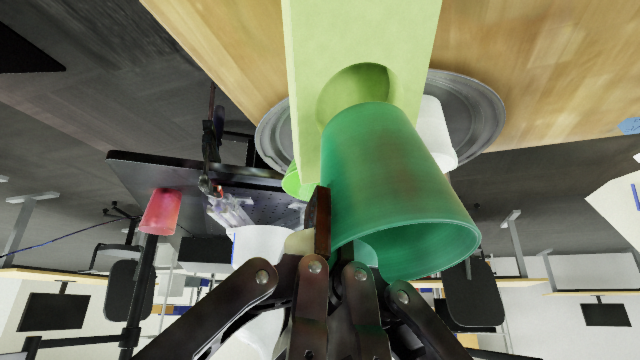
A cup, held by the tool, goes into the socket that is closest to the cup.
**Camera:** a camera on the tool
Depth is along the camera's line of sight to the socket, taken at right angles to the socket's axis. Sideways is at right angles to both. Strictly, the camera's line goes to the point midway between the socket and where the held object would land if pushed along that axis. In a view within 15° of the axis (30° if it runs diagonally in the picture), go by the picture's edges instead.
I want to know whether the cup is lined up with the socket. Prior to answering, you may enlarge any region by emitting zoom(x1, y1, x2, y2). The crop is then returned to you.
zoom(200, 50, 500, 350)
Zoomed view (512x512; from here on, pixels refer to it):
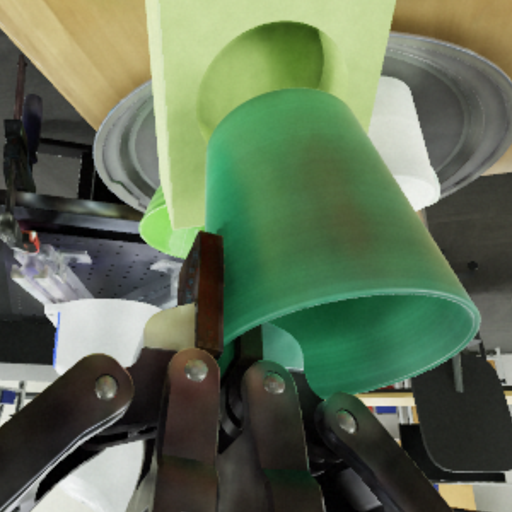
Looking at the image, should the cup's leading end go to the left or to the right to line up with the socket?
Right
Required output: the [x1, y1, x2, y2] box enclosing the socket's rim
[196, 20, 348, 167]
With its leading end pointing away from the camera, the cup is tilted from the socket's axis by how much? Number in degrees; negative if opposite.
-9
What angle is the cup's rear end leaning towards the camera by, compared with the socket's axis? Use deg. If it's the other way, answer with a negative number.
-9
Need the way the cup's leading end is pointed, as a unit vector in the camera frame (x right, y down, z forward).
[-0.11, -0.80, 0.59]
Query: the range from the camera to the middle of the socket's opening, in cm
21.3 cm
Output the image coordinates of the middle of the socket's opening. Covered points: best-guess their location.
[273, 101]
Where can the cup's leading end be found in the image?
[280, 145]
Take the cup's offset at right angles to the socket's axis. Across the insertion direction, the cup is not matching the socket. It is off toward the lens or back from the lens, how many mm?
Back from the lens, 3.2 mm.
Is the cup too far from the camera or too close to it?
Too far from the camera, by 3.2 mm.
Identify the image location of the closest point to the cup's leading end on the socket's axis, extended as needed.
[292, 128]
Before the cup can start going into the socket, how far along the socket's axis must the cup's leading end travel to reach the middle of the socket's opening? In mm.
22.8 mm
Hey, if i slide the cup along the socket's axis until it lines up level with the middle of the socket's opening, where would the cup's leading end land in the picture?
[262, 116]
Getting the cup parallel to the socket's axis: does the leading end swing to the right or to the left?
Left
